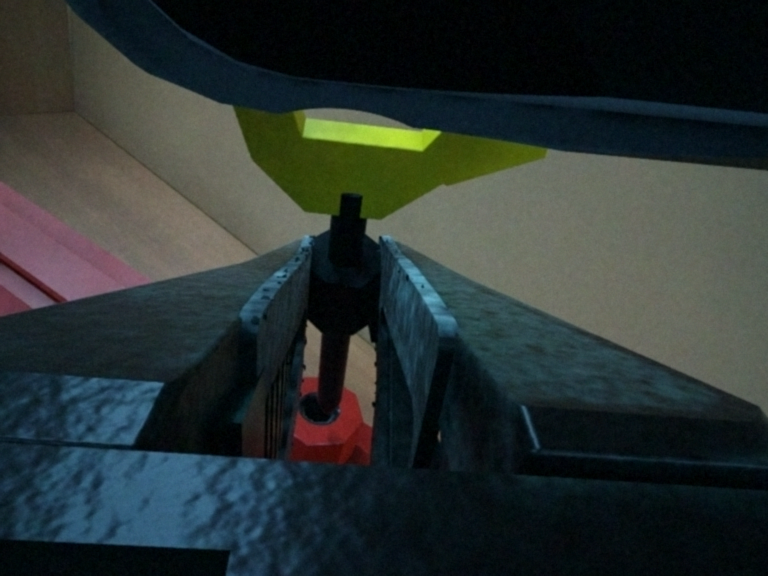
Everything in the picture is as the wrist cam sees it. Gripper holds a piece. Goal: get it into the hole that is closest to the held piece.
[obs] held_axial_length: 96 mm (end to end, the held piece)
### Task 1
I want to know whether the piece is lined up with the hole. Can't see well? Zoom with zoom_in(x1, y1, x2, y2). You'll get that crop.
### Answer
zoom_in(220, 310, 410, 500)
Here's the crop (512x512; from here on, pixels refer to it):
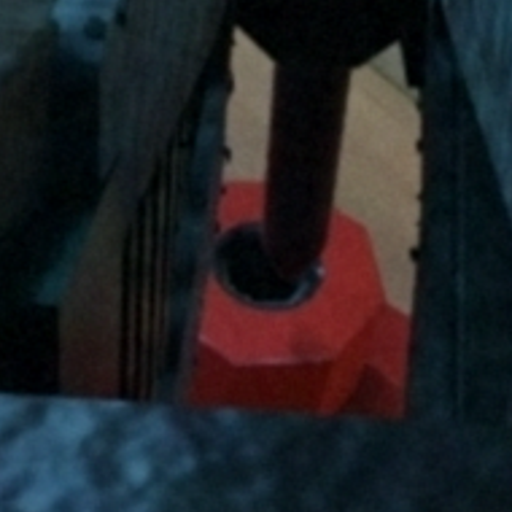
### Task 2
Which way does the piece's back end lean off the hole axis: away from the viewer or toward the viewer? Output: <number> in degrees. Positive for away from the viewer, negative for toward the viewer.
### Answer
-13
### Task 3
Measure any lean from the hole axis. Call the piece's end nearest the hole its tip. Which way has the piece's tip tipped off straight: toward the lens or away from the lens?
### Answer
Away from the lens, by 13°.
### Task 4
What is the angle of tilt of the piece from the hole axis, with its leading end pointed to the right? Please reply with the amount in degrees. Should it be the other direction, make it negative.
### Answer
6
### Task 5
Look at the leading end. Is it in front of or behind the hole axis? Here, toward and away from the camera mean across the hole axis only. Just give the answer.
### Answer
In front
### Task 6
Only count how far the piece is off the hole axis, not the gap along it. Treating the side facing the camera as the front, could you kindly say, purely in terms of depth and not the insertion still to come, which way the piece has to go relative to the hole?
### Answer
Toward the back
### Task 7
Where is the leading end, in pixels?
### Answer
(291, 269)
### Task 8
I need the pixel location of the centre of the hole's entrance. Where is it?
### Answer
(267, 264)
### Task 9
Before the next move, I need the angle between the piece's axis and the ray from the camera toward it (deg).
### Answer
29°
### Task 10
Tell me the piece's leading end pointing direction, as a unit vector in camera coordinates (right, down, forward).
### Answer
[-0.13, 0.66, 0.74]
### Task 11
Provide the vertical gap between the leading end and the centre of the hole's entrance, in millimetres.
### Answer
5.1 mm
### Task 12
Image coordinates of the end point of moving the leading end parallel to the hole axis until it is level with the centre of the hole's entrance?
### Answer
(280, 305)
